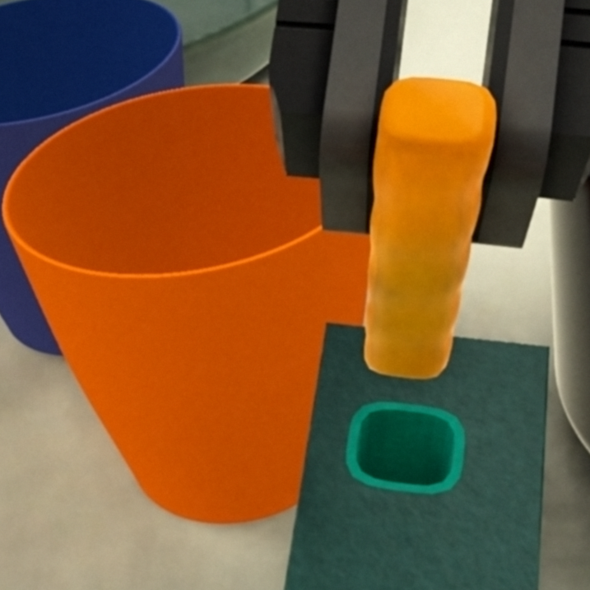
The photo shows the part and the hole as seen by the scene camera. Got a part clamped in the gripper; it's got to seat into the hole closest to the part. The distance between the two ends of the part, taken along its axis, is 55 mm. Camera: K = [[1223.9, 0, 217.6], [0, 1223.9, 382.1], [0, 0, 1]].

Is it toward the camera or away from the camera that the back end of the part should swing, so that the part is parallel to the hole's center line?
Away

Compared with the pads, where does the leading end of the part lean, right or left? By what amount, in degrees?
Left, 0.1°

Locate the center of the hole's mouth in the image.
[405, 446]

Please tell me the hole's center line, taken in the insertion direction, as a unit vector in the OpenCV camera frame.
[0.07, 0.52, 0.85]

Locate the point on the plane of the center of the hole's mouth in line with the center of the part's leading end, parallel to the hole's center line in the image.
[392, 467]

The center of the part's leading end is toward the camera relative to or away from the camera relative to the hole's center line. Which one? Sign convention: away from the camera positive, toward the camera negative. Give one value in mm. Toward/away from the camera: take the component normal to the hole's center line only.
-4

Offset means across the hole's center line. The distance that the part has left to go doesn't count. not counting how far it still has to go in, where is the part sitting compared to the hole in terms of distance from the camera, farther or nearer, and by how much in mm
nearer, 4 mm

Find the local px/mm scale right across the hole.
6.2

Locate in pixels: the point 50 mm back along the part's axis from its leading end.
[432, 138]

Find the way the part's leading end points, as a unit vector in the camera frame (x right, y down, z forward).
[0.09, 0.40, 0.91]

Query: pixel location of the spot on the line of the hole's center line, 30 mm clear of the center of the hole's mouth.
[418, 345]

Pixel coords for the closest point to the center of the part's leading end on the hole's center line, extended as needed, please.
[420, 328]

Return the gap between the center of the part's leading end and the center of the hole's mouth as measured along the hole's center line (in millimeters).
34 mm

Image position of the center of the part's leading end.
[405, 351]
